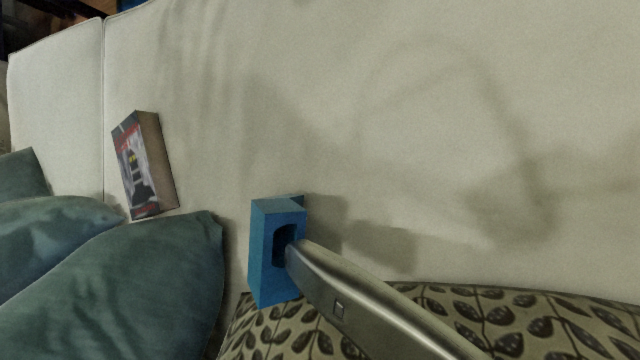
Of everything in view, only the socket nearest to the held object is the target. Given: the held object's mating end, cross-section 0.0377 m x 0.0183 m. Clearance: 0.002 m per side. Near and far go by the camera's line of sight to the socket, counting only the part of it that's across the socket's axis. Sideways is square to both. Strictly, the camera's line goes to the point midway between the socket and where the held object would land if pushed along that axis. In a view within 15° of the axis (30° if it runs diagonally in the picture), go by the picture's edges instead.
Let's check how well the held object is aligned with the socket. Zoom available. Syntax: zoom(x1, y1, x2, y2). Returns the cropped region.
zoom(230, 160, 430, 360)
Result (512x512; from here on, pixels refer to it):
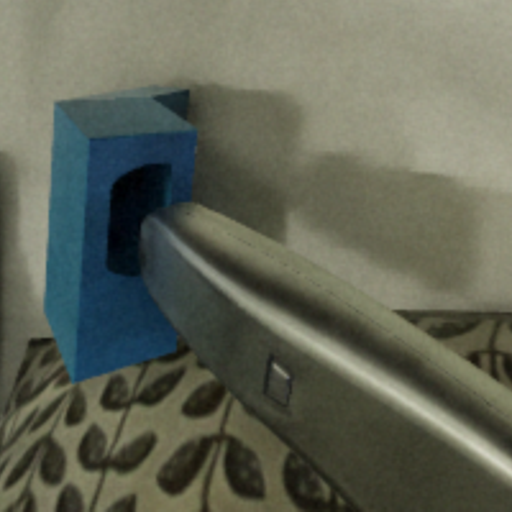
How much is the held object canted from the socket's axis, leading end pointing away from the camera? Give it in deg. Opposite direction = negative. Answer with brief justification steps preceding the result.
Leading end at x=150, y=233
50 mm back along its center line: x=249, y=319
If it were straight, that would be at x=223, y=321
The difference has a component of 21.6 px away from the camera
At about 2.53 px/mm, that's 21.6 / 2.53 = 8.5 mm
Its rear end leans asin(8.5 / 50) = 10° that way, so its leading end points towards the camera
=> -10
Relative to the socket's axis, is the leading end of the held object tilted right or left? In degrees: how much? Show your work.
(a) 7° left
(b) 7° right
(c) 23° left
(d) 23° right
Leading end at x=150, y=233
50 mm back along its center line: x=249, y=319
If it were straight, that would be at x=223, y=321
The difference has a component of 21.9 px right
At about 3.79 px/mm, that's 21.9 / 3.79 = 5.8 mm
Its rear end leans asin(5.8 / 50) = 7° that way, so its leading end points left
=> a
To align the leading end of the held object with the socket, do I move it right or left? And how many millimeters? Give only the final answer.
0.4 mm left
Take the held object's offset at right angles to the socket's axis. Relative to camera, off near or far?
Far
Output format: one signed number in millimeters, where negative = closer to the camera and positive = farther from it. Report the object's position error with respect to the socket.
5.0
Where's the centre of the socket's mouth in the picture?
x=139, y=221
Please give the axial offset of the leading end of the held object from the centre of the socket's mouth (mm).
2.4
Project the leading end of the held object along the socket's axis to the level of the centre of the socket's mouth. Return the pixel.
x=147, y=230
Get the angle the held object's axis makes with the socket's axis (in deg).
12
